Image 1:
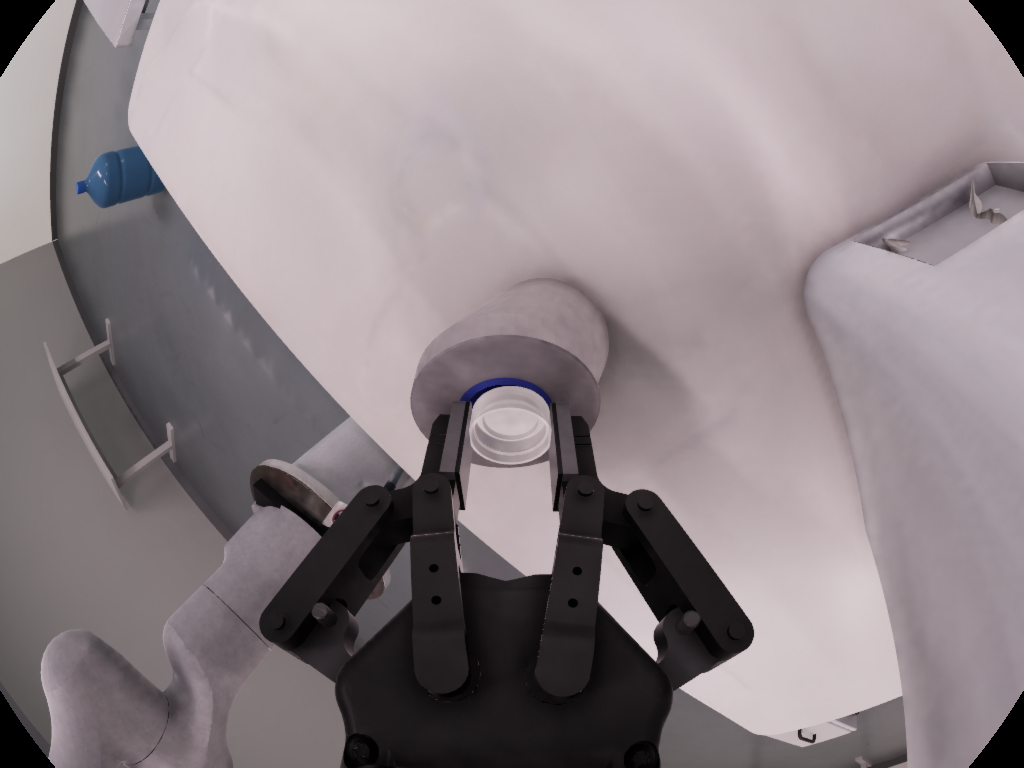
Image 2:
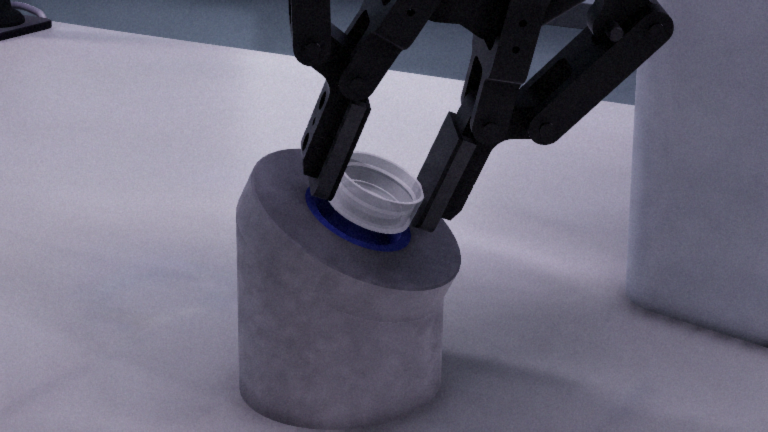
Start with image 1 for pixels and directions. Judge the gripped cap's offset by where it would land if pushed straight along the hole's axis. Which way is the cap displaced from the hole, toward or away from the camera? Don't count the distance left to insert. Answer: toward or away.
toward

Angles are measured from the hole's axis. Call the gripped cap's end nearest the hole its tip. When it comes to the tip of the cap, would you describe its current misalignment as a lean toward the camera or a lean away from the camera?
Away

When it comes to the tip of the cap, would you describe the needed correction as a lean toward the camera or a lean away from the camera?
Toward

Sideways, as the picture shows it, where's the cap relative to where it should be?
Too far right
